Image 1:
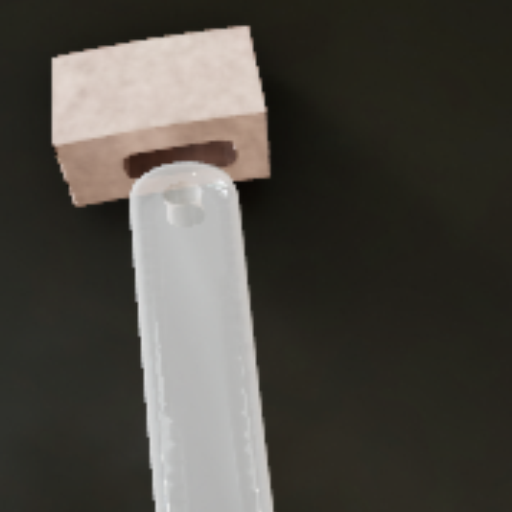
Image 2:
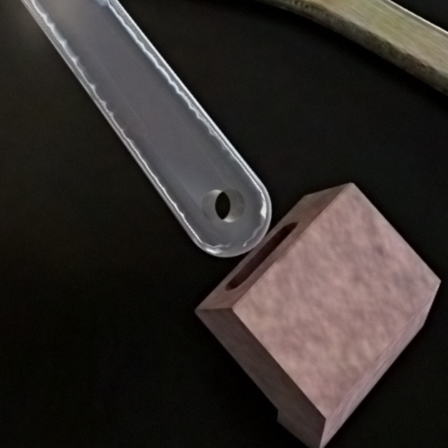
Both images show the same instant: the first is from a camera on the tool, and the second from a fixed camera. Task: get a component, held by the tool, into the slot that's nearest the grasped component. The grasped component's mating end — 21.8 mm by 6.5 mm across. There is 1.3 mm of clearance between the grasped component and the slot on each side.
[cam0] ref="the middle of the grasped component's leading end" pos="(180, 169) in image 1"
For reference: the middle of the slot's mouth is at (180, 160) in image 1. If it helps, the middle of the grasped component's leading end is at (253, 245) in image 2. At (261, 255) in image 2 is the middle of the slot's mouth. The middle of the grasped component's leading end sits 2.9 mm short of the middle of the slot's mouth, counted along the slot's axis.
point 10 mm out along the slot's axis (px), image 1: (184, 193)
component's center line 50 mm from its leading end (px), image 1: (199, 341)
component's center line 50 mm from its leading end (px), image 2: (125, 78)
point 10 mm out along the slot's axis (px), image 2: (232, 223)
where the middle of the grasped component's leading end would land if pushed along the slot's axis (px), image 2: (261, 255)
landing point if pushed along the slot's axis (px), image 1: (179, 160)
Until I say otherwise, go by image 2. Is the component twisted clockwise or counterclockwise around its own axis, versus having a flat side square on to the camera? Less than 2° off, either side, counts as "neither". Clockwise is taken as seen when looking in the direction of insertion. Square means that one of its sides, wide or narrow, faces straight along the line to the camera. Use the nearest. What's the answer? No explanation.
counterclockwise
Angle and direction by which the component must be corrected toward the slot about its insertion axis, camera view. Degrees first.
3° counterclockwise
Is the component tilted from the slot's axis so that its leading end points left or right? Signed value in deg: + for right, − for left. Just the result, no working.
-3
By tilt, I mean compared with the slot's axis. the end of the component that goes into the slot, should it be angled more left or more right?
right
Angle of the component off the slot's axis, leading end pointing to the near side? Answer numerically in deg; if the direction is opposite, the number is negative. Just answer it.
-8
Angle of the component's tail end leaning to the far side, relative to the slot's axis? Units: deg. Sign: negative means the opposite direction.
-8
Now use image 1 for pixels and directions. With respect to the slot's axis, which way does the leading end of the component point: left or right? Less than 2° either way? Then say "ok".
ok
